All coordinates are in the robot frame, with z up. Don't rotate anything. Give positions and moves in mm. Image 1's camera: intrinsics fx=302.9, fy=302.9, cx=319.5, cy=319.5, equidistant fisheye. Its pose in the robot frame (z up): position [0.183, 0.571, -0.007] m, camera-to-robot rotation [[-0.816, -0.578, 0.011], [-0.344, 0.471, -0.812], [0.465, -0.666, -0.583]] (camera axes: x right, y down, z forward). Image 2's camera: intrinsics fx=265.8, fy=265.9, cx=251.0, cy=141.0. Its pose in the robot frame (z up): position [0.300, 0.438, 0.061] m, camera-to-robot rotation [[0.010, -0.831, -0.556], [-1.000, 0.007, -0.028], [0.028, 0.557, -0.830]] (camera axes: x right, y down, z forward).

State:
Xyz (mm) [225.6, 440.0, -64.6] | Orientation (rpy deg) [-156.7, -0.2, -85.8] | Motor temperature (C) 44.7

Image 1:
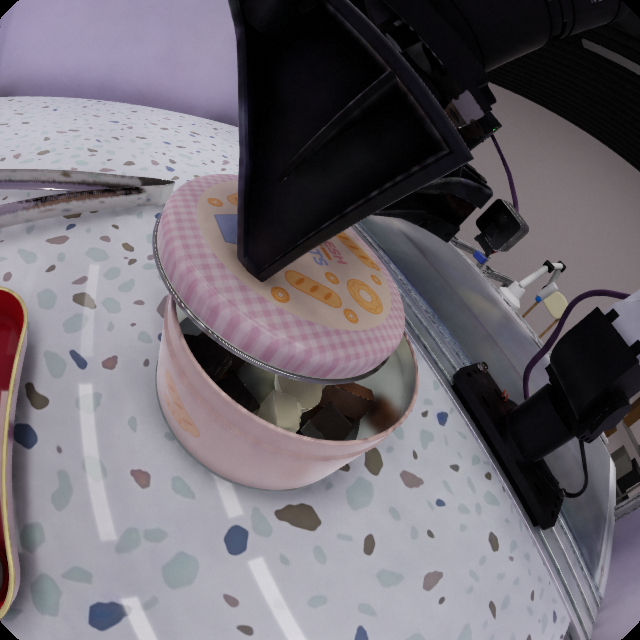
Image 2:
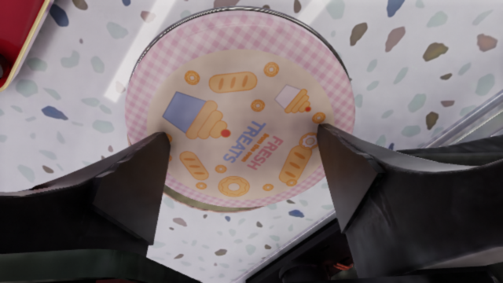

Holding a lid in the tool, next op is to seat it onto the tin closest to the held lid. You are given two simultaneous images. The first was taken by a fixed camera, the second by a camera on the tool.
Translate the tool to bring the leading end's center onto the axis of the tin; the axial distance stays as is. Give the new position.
[200.7, 452.8, -64.6]

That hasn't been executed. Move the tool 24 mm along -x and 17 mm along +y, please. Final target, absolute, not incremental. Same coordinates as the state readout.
[201.6, 457.0, -64.6]

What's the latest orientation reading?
[-156.7, -0.2, -85.8]
